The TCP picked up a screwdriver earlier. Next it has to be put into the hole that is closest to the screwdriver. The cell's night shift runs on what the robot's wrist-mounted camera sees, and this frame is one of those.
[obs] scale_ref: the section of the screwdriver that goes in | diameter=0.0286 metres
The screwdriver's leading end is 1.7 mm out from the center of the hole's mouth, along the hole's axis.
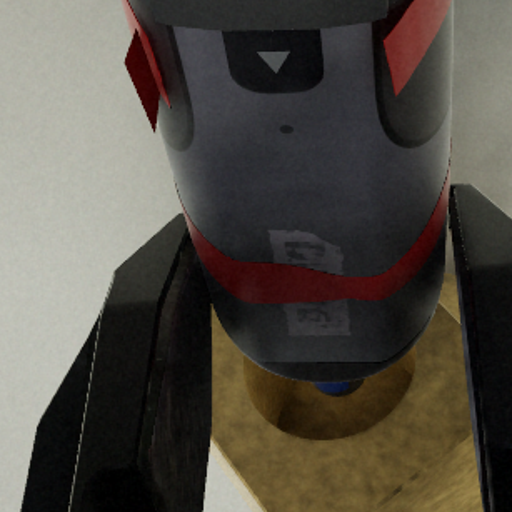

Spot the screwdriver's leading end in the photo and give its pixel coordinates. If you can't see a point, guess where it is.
(337, 369)

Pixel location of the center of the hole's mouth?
(328, 358)

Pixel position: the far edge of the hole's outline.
(302, 289)

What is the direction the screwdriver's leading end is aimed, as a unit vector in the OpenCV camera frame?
[0.05, 0.58, 0.82]

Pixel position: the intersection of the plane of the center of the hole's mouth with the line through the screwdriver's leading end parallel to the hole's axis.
(339, 373)

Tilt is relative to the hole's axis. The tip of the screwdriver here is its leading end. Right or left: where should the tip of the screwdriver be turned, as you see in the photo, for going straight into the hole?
right

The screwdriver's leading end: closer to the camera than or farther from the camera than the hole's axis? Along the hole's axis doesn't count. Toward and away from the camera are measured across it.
closer

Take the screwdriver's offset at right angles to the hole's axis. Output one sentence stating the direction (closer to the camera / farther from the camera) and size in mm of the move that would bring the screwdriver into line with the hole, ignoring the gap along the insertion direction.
Move it 3.5 mm farther from the camera.

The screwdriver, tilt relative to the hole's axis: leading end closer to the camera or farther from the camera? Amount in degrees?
farther, 5°

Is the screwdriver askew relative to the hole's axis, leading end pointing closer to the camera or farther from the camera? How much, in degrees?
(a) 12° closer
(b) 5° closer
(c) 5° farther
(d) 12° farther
c
